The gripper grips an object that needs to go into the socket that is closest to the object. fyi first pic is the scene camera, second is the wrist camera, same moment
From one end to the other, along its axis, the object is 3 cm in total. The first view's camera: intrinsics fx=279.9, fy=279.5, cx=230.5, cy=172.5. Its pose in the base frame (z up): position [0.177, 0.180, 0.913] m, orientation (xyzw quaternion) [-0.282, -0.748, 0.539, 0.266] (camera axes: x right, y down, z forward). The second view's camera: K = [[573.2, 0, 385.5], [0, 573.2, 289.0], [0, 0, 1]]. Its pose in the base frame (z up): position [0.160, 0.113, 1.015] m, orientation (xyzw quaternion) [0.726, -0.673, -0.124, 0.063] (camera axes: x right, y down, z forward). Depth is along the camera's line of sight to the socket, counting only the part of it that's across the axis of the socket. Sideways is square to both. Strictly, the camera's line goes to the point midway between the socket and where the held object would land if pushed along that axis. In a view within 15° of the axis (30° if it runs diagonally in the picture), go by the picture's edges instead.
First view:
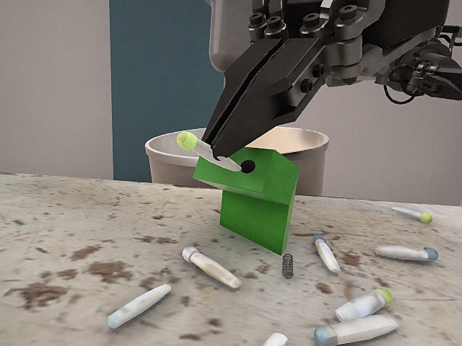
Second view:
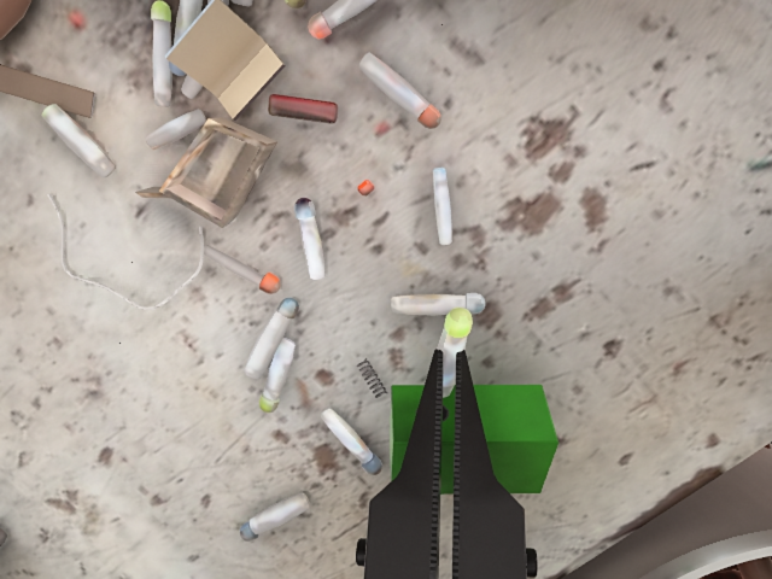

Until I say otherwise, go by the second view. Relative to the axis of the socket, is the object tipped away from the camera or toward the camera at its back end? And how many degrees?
2° toward
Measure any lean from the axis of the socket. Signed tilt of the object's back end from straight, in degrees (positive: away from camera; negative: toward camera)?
-2°
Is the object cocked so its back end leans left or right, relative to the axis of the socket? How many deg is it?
5° right
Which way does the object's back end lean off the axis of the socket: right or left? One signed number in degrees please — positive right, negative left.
5
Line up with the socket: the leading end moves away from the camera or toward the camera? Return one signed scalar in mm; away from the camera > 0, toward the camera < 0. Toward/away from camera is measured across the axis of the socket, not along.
-2.8
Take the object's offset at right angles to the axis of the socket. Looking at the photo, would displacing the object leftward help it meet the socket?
Yes
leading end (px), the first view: (237, 169)
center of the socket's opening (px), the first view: (247, 166)
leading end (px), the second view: (439, 395)
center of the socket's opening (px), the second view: (432, 413)
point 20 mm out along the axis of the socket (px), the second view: (438, 358)
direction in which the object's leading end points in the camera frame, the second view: [-0.09, 0.72, 0.69]
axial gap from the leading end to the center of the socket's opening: 3.7 mm
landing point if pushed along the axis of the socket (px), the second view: (437, 404)
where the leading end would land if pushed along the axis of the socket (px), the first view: (242, 172)
